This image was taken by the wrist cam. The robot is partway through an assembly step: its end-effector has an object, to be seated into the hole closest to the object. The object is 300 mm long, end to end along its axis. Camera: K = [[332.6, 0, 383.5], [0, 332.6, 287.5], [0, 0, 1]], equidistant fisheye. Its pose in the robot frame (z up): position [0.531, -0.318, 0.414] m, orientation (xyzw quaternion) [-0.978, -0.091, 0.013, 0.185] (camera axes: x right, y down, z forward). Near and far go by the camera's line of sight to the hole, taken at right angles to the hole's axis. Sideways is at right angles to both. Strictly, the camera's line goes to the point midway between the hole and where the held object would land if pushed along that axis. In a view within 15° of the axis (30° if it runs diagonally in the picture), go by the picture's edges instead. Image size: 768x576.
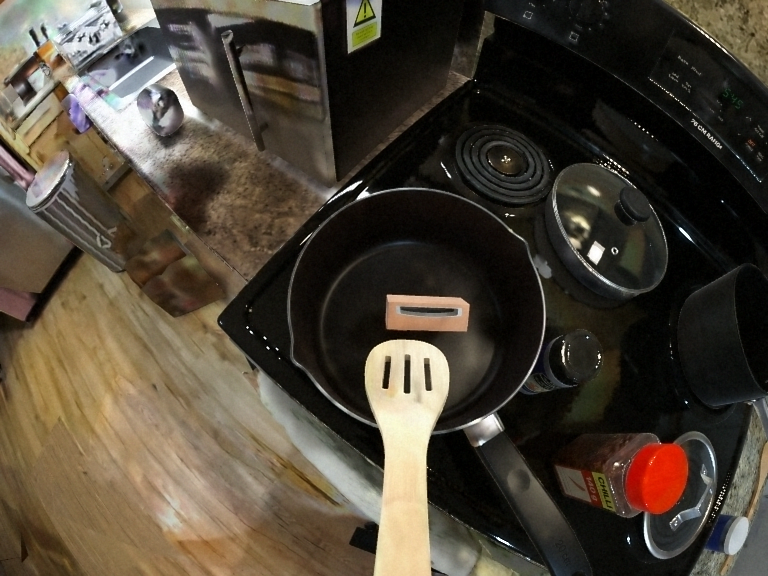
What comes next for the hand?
Swing the object's tail end 10 degrees right and 8 degrees to the near side, pivoting on its leading end. Move the object 25.8 mm right and 14.3 mm to the near side. Then push it straight in.
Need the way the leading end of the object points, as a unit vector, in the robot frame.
[-0.05, 0.67, -0.74]
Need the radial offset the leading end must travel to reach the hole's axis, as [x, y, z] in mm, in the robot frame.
[12.9, 23.7, 11.8]
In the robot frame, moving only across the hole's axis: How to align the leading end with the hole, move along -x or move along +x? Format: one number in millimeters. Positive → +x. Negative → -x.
12.9
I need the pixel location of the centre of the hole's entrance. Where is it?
(429, 312)
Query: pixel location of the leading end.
(407, 342)
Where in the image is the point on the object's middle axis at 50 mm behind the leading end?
(407, 379)
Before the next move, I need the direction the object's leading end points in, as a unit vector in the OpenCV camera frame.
[0.07, -0.35, 0.93]
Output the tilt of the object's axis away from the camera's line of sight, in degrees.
30 degrees
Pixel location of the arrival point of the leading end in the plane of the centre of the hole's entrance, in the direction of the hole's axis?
(407, 341)
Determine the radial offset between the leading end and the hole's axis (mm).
29.5 mm
